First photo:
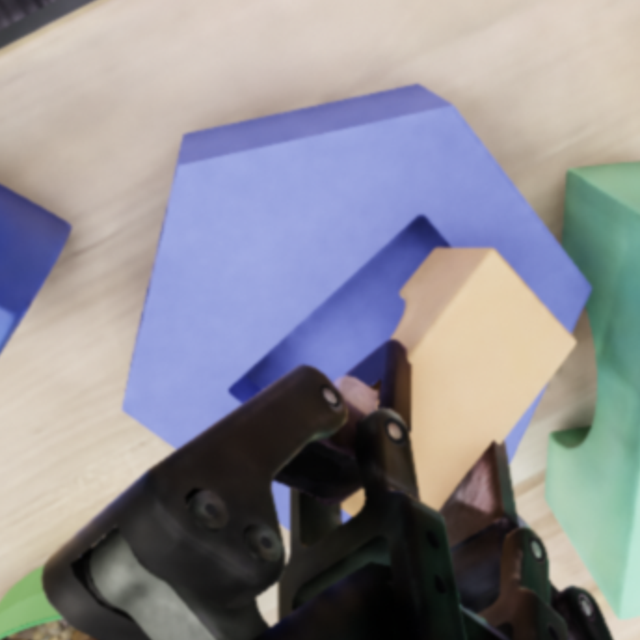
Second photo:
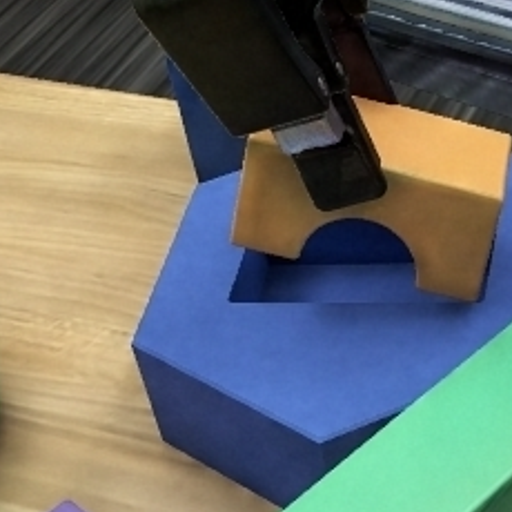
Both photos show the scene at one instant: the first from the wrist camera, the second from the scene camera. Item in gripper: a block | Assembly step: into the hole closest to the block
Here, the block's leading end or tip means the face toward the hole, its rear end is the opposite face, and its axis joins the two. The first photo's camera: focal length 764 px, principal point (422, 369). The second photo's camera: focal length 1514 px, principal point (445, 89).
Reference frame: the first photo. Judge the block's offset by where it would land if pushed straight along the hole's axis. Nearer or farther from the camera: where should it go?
nearer
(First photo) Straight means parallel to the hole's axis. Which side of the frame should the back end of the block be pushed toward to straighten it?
Left
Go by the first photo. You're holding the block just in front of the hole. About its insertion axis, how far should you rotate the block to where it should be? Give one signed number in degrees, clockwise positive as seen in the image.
+2°
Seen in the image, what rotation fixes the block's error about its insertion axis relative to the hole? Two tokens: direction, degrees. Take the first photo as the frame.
clockwise 2
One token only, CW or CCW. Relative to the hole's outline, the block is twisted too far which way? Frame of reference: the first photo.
CCW
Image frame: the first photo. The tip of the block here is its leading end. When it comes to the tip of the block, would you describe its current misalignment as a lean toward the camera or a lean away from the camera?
Away
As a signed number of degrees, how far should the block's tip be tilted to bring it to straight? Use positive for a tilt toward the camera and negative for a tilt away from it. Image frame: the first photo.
+14°
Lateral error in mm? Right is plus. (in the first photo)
6 mm
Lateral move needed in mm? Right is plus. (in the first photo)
-6 mm
